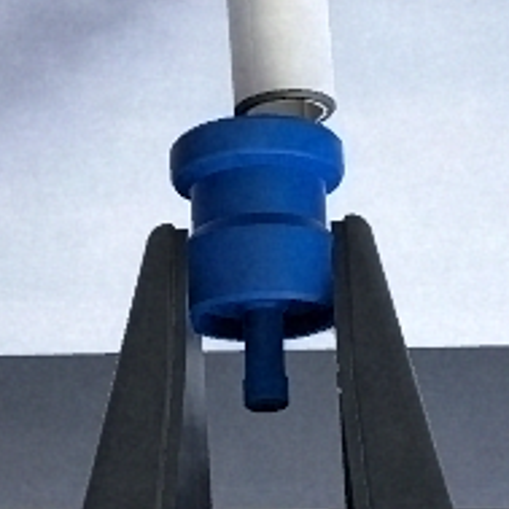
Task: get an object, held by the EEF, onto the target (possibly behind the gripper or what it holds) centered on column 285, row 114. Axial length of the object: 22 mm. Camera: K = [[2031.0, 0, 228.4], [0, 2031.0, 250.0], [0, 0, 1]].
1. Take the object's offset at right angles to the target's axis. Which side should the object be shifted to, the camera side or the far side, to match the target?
The far side, 1.9 mm.
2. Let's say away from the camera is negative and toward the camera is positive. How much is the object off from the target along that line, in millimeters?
+1.9 mm
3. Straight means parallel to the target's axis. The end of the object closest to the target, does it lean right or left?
It leans right.
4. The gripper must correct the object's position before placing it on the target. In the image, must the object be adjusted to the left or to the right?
To the right
